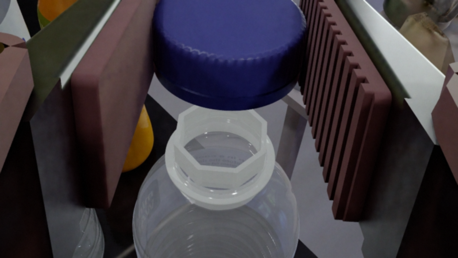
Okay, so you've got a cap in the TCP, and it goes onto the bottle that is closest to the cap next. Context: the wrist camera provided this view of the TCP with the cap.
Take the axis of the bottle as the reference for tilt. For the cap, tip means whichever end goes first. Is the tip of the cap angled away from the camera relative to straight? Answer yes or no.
no
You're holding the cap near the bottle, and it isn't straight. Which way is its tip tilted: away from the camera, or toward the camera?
toward
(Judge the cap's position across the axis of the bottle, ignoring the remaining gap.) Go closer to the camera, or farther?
Farther.
